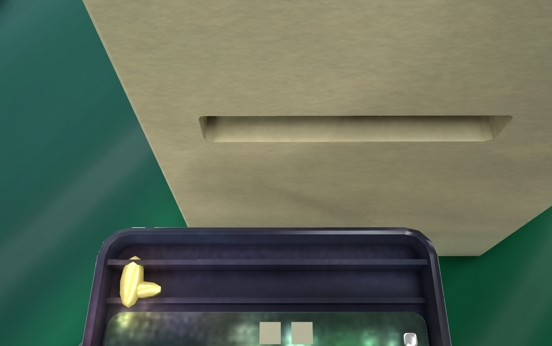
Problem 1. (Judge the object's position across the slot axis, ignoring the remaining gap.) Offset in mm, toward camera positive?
-1 mm
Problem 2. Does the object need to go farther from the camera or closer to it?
Closer to the camera, by 1 mm.
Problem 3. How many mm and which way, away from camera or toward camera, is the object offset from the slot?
1 mm away from the camera.
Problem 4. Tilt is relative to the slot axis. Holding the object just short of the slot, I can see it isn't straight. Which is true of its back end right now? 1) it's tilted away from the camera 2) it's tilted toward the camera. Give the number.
2
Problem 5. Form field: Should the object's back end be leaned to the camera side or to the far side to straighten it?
The back end should be leaned 3° to the far side.
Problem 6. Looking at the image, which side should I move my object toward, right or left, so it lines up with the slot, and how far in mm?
Right, 14 mm
